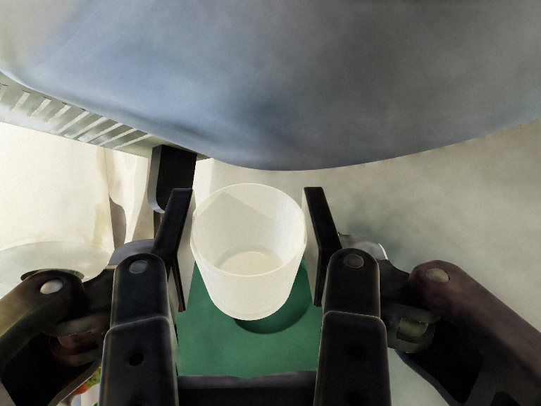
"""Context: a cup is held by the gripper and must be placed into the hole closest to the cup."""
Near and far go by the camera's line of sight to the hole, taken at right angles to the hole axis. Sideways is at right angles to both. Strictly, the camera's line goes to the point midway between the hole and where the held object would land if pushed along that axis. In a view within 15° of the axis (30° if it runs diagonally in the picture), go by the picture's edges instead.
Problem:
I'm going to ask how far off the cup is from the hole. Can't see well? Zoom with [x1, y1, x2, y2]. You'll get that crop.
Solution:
[150, 190, 350, 390]
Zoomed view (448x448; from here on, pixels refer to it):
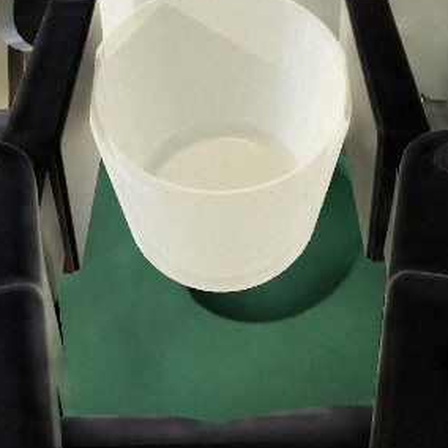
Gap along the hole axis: 7.2 mm
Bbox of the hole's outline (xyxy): [165, 129, 366, 322]
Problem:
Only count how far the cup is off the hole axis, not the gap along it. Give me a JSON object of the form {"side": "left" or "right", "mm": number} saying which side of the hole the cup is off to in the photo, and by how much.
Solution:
{"side": "left", "mm": 5.4}
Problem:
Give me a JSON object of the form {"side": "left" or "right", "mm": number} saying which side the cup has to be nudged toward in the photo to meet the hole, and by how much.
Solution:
{"side": "right", "mm": 5.4}
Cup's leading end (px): (223, 207)
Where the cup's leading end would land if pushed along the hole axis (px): (233, 224)
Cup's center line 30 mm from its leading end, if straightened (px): (172, 121)
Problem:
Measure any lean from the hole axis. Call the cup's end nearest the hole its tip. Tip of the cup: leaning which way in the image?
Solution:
Left
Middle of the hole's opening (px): (264, 219)
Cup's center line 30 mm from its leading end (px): (221, 112)
